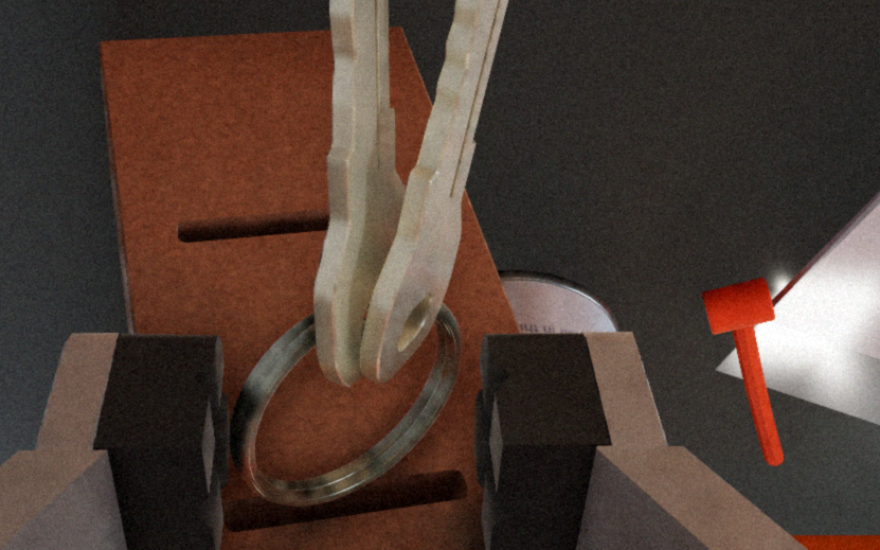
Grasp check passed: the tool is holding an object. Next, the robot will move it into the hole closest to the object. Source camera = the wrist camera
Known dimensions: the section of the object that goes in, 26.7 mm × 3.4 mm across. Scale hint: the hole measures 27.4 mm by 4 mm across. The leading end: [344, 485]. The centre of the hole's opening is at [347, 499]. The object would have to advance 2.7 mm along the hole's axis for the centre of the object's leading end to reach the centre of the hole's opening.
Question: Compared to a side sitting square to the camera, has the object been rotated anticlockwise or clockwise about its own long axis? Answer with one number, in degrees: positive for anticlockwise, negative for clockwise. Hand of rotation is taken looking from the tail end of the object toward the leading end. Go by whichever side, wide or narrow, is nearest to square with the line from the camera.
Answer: +35.9
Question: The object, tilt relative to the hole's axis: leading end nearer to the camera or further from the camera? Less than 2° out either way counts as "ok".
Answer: Nearer
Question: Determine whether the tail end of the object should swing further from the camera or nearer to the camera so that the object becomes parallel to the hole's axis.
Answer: Nearer
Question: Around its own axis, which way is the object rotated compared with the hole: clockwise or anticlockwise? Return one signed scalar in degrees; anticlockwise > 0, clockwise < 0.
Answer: +20.8
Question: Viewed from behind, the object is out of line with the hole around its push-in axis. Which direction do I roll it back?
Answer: Clockwise
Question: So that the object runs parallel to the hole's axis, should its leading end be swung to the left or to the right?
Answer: Left
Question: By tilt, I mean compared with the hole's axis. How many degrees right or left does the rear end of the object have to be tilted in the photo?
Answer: 4.1° right.
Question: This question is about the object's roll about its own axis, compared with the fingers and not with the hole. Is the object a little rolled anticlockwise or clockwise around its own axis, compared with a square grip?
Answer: Anticlockwise
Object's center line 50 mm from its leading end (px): [368, 69]
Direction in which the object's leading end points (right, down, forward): [-0.05, 0.77, 0.64]
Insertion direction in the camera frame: [-0.11, 0.64, 0.76]
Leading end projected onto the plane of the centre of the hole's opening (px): [342, 498]
